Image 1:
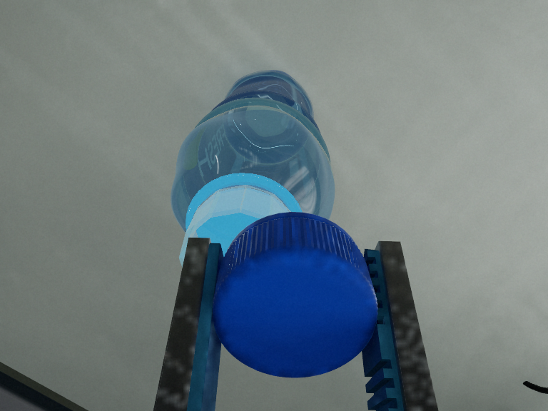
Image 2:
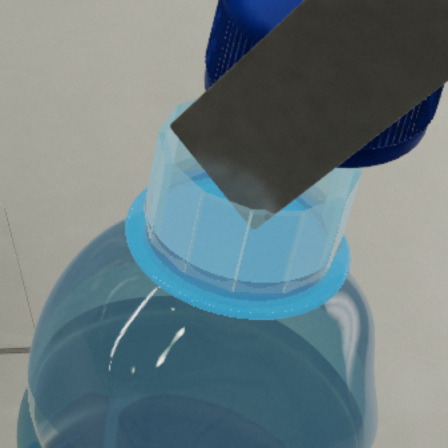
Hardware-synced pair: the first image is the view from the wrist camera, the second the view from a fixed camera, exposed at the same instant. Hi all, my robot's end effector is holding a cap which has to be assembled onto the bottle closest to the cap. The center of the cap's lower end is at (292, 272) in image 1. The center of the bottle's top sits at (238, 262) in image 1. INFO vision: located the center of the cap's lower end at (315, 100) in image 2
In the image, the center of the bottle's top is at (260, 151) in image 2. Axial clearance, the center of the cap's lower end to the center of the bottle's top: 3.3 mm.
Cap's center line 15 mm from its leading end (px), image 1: (294, 307)
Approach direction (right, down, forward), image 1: [0.03, -0.43, 0.90]
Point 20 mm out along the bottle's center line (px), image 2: (284, 53)
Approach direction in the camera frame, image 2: [-0.14, 0.71, 0.69]
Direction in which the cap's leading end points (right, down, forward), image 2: [-0.15, 0.71, 0.69]
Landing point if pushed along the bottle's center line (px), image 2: (311, 115)
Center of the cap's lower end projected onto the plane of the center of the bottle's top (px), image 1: (292, 266)
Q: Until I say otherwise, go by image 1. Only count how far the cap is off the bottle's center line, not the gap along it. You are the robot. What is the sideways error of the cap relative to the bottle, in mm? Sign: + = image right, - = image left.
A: +16.1 mm
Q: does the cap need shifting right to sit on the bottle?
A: no
